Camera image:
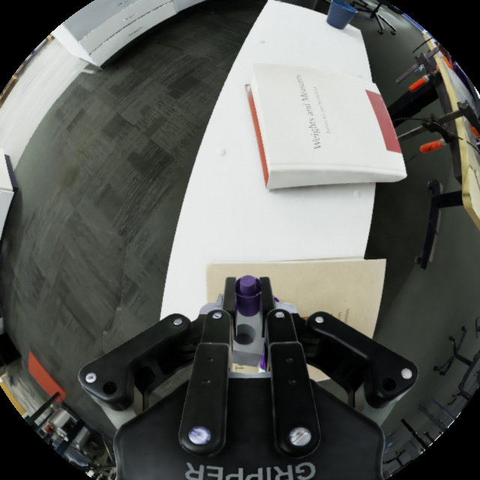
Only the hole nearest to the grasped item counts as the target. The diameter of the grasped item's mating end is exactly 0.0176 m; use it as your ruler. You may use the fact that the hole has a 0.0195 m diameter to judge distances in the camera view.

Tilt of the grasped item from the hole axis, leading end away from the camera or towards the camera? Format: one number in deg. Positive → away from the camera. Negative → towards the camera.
1.5
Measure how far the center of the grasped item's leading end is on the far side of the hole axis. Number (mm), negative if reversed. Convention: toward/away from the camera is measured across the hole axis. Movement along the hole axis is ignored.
5.6
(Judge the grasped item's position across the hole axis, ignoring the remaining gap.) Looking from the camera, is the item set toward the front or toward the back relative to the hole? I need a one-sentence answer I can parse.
It is set toward the back.
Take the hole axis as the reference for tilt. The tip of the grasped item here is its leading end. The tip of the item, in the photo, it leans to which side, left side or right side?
right
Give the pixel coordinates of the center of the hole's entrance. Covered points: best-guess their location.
(244, 334)
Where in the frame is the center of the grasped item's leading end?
(248, 307)
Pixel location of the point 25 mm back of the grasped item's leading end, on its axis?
(248, 284)
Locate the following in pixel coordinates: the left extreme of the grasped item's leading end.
(237, 306)
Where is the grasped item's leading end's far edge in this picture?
(250, 298)
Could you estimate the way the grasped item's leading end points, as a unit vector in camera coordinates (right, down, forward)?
[0.04, 0.81, 0.58]
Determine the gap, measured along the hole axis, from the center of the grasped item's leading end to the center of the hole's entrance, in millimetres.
30.8 mm
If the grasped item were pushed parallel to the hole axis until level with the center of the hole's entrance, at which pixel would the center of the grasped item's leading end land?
(244, 328)
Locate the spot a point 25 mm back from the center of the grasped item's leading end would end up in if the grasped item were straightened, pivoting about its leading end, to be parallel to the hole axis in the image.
(252, 284)
